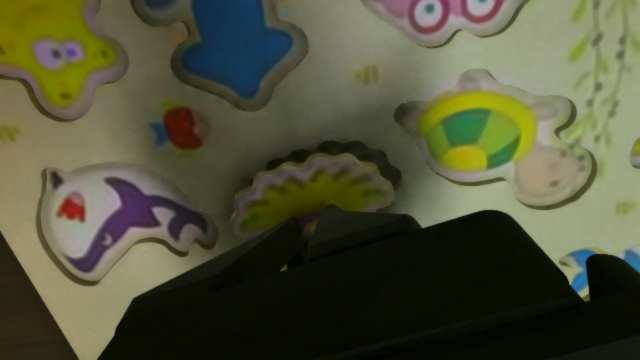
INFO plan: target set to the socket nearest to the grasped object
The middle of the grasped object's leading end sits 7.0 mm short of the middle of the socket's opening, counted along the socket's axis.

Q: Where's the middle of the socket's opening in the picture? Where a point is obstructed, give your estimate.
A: (325, 208)
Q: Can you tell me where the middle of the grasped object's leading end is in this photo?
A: (315, 219)
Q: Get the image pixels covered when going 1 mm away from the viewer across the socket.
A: 2.3
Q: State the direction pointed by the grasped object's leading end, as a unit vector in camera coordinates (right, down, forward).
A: [-0.06, -0.50, 0.86]
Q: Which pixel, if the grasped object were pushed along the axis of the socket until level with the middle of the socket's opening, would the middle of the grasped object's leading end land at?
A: (314, 210)
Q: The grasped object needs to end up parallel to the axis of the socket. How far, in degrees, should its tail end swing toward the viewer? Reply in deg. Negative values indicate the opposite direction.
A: 4
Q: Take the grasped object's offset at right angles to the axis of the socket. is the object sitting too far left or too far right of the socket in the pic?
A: too far left
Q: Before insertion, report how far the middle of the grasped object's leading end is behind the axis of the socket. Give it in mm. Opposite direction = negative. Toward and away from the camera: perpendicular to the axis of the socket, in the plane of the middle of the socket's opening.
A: 0.4
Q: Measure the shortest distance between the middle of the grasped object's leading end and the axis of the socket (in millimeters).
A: 4.1 mm
